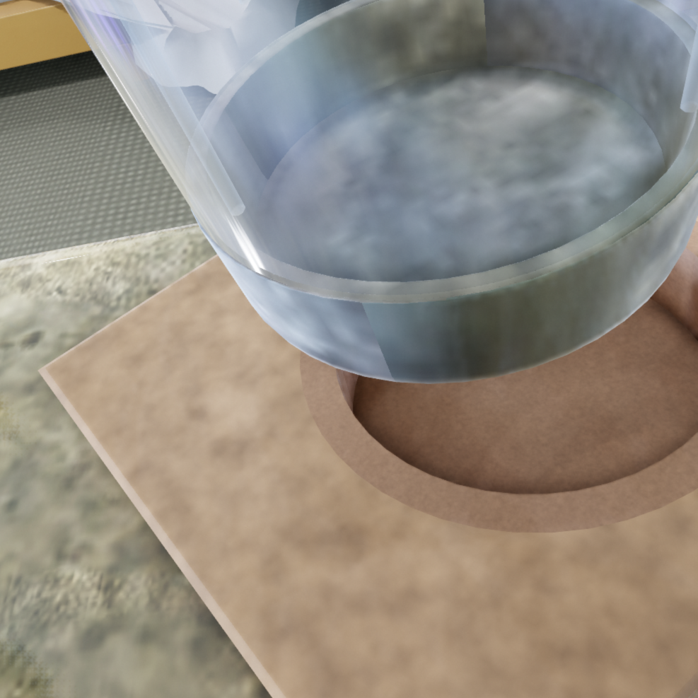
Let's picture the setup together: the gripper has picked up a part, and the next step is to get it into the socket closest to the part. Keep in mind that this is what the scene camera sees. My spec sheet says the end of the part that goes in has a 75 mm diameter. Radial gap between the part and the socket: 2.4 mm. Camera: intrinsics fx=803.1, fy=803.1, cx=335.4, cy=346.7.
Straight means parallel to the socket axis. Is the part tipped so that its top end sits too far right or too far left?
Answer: left

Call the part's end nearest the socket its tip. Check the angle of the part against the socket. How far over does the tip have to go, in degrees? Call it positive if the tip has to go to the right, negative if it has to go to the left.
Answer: -2°

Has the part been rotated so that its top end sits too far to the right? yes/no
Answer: no

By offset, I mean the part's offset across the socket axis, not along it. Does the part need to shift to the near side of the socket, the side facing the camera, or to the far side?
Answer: far

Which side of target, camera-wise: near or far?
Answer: Near.

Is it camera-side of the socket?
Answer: Yes.

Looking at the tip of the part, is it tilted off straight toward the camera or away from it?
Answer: Away

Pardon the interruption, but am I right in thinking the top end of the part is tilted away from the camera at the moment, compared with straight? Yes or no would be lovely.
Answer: No

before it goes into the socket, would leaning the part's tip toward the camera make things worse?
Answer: no

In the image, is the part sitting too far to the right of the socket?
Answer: No

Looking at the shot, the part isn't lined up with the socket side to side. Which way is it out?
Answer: Left
